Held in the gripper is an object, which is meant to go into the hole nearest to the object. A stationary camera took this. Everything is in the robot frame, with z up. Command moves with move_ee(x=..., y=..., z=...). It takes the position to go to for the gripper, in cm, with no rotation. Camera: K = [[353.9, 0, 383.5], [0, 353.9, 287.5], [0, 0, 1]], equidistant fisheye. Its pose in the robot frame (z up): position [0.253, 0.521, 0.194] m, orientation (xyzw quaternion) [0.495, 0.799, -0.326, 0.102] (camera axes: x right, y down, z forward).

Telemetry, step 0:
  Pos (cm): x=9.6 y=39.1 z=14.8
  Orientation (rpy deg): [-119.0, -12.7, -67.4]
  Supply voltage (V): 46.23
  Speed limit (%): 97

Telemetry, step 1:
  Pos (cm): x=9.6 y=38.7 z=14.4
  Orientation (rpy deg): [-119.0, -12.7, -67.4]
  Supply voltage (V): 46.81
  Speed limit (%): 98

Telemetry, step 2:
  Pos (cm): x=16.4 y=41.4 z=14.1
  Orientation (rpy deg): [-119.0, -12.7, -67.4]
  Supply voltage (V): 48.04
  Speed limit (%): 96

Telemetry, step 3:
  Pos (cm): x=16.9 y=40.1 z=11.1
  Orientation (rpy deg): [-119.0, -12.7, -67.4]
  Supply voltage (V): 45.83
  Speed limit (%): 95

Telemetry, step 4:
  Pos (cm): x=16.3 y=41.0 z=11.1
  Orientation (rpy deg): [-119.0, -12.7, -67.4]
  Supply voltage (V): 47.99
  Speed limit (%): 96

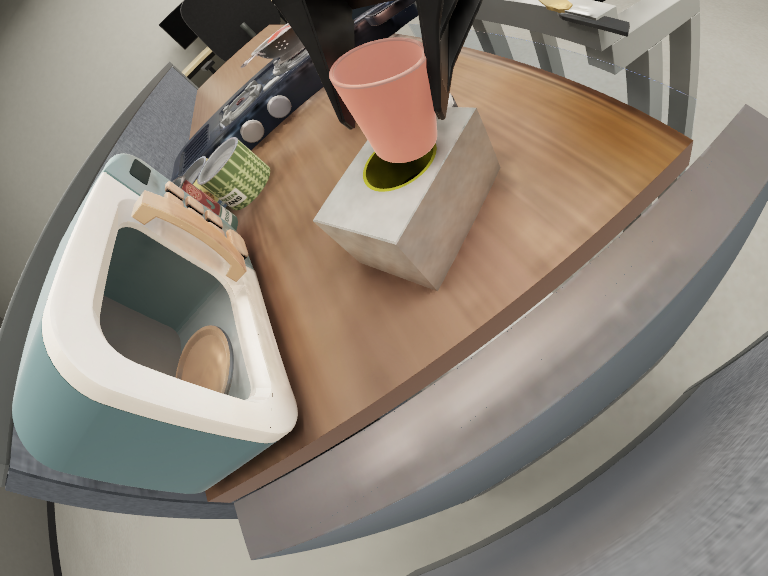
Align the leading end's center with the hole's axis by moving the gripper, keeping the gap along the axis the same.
move_ee(x=17.0, y=40.5, z=11.1)
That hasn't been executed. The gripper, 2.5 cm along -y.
move_ee(x=16.3, y=38.5, z=11.1)
